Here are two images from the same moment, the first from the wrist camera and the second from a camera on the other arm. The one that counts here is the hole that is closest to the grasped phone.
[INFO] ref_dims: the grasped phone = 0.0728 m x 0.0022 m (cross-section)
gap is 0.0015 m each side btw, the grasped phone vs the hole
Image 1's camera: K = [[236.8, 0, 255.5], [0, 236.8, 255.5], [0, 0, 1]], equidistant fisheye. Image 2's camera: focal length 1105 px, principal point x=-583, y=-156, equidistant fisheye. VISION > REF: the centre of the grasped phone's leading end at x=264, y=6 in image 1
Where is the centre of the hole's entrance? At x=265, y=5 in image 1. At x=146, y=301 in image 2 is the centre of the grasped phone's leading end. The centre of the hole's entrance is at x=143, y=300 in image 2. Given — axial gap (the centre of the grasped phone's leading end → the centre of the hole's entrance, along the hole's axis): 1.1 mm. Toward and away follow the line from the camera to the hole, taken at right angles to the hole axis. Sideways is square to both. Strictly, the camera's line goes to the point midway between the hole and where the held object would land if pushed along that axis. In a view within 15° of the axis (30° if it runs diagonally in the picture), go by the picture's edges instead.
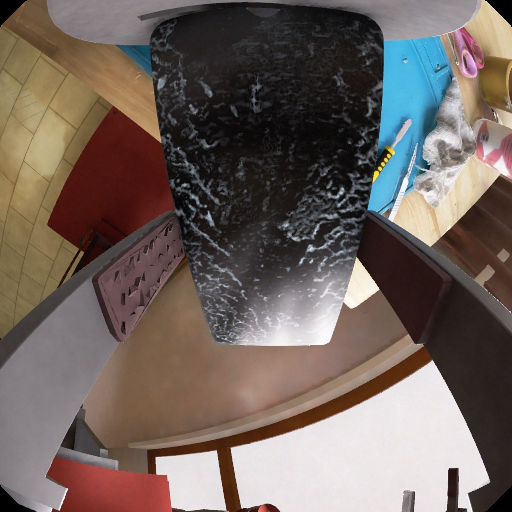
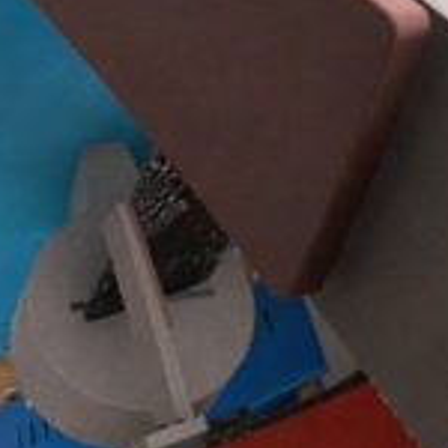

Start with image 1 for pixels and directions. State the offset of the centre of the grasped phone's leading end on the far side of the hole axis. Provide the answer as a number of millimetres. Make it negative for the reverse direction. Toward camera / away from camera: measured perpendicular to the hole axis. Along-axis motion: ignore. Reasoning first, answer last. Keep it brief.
Image 1: leading end at x=264, y=6, hole at x=265, y=5
Image 2: leading end at x=146, y=301, hole at x=143, y=300
Let g be the gap along the axis, d the offset away from image 1's camera, and s the offset to the right in image 1
s ≈ -0.2 mm
In image 1 it looks 0.3 mm out along the axis: 0.93 g + 0.37 d = 0.3
In image 2 it looks 1.6 mm across the axis (right is positive): -0.73 d - 0.68 s = 1.6
Solving: g = 1.1 mm, d = -2.0 mm
=> -2.0
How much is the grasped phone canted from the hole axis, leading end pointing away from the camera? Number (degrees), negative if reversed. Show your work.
If it were straight, the grasped phone would be seen about 68° from end-on
It's seen about 67° from end-on
Its tail end leans 68 - 67 = 1° toward the camera, so its leading end points away from the camera
=> 1
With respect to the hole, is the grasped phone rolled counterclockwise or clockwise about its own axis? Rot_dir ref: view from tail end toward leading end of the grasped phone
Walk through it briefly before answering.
Across its leading end, its midline runs from x=159, y=22 to x=371, y=16
Matched to the hole, that would run from x=152, y=16 to x=360, y=21
So it's rolled about 13° counterclockwise
=> Counterclockwise
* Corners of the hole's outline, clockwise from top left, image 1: x=136, y=16, x=375, y=23, x=367, y=25, x=141, y=20
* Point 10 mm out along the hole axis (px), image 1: x=266, y=31
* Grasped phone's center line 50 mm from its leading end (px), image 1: x=270, y=152
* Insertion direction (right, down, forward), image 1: [-0.04, -0.78, -0.62]
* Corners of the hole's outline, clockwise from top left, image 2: x=69, y=302, x=212, y=287, x=214, y=295, x=70, y=312
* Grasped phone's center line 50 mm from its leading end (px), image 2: x=176, y=240
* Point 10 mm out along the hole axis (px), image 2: x=149, y=288
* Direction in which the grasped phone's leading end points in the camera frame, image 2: [0.21, 0.82, 0.54]
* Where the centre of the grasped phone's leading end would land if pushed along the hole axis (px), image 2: x=145, y=303
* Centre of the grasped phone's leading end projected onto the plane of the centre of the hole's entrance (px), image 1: x=264, y=3
